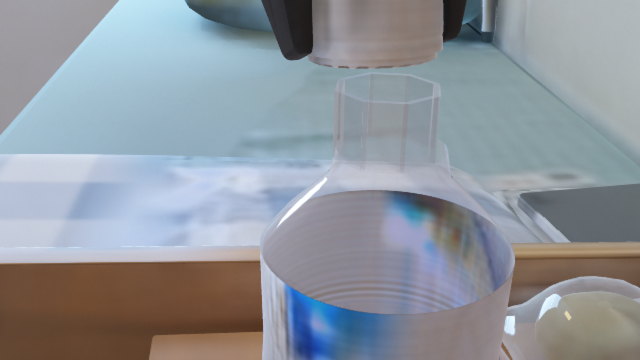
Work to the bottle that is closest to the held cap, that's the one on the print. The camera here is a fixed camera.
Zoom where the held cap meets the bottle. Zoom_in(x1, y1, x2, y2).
zoom_in(250, 0, 520, 270)
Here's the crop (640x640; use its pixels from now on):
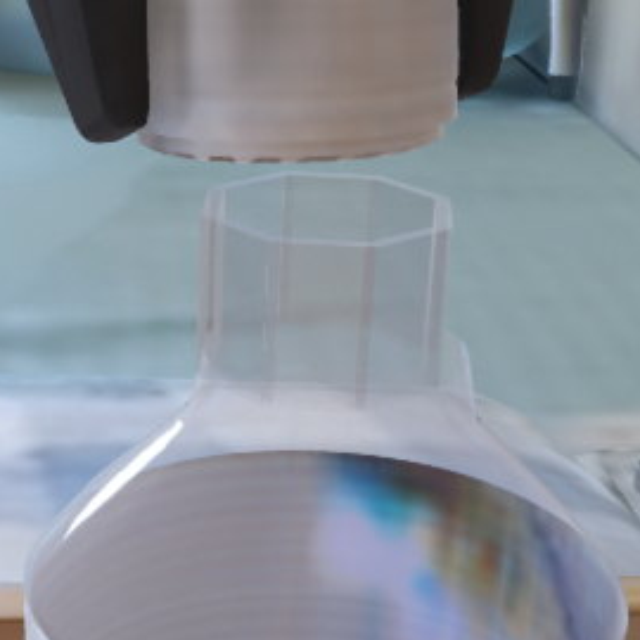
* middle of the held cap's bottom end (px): [289, 141]
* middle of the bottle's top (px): [327, 206]
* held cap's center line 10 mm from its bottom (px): [288, 26]
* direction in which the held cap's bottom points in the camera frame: [0.03, 0.95, 0.30]

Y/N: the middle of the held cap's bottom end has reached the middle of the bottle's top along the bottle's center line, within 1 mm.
no
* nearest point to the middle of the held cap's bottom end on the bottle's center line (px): [331, 136]
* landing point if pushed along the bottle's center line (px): [286, 212]
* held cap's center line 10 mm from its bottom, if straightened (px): [294, 28]

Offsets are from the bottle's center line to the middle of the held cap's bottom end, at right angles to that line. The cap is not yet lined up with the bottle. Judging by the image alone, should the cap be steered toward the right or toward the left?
Toward the right

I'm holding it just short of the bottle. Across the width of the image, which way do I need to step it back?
To the right.

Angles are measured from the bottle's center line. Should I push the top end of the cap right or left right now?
Right

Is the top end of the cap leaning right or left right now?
Left

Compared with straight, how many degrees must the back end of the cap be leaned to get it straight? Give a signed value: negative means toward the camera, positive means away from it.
-7°

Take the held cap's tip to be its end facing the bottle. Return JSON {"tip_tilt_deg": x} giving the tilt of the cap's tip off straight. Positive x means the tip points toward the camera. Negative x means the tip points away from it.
{"tip_tilt_deg": 7}
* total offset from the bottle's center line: 4.3 mm
